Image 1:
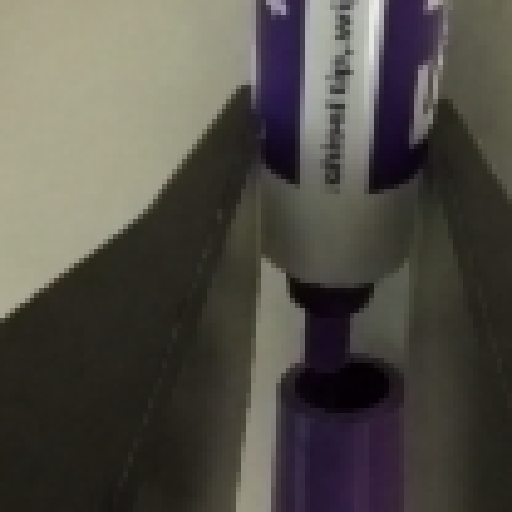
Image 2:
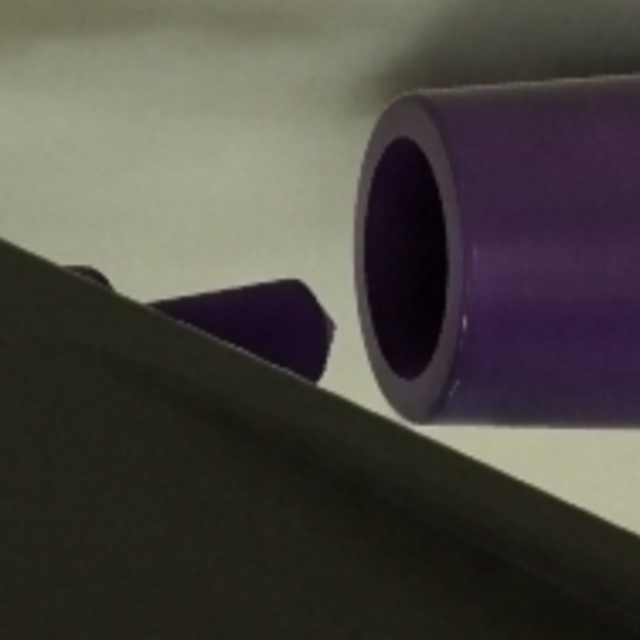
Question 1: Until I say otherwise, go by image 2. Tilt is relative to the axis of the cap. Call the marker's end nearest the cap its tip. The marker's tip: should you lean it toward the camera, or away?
toward
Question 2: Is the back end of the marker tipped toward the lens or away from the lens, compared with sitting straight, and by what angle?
Toward the lens, 12.7°
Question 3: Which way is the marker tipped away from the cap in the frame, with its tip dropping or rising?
rising
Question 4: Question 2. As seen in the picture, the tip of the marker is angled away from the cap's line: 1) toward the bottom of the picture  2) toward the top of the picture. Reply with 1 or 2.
2
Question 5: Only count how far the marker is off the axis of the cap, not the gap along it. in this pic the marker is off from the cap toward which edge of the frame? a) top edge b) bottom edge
b
